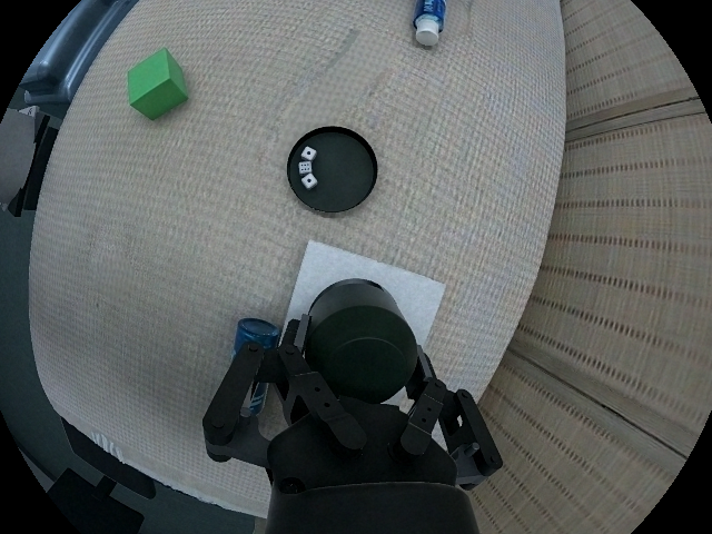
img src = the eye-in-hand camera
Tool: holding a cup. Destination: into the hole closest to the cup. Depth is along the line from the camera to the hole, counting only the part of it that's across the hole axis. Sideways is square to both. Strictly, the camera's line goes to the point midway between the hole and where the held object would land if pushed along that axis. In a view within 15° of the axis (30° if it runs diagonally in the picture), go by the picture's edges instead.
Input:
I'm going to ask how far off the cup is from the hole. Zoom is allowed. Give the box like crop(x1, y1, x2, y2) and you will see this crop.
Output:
crop(280, 240, 440, 400)
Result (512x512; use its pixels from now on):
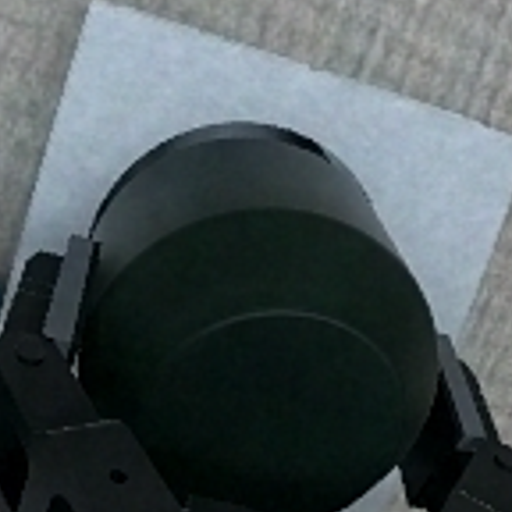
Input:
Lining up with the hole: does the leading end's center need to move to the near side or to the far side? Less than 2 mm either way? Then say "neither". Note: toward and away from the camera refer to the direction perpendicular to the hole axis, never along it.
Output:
neither
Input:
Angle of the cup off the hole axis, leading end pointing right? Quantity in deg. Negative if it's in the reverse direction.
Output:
4
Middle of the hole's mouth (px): (237,271)
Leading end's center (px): (239,287)
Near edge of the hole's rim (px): (179,134)
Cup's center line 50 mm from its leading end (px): (263,385)
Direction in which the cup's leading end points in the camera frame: [-0.09, -0.15, 0.98]
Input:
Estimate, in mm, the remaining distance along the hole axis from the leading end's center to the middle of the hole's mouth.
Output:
Can't tell exactly at this size: probably 0 to 23 mm. A closer look would settle it.
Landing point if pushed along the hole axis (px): (234,276)
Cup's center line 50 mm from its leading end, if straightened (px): (277,377)
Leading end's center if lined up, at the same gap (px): (242,282)
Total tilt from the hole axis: 4°
